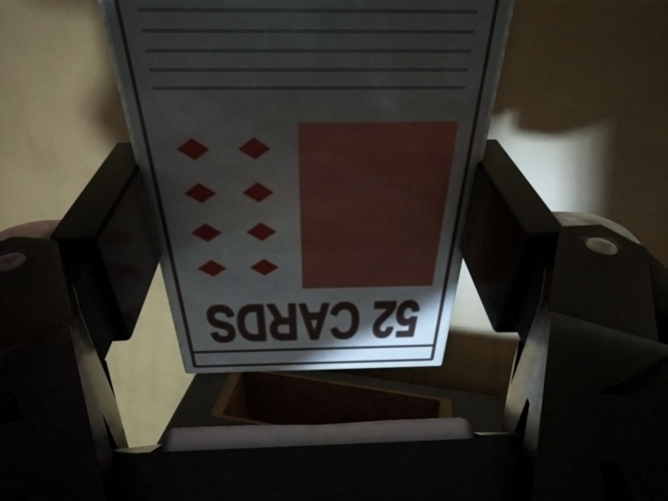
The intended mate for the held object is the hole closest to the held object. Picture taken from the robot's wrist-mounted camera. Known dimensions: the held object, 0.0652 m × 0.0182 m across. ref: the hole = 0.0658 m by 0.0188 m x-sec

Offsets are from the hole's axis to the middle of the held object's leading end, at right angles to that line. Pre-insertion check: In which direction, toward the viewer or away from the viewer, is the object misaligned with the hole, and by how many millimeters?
Toward the viewer, 4.6 mm
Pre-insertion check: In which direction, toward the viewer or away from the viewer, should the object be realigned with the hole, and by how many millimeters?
Away from the viewer, 4.6 mm
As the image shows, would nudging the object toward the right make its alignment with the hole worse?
No
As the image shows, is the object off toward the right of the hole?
No
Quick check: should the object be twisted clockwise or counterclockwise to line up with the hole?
clockwise
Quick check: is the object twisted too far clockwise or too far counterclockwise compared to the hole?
counterclockwise
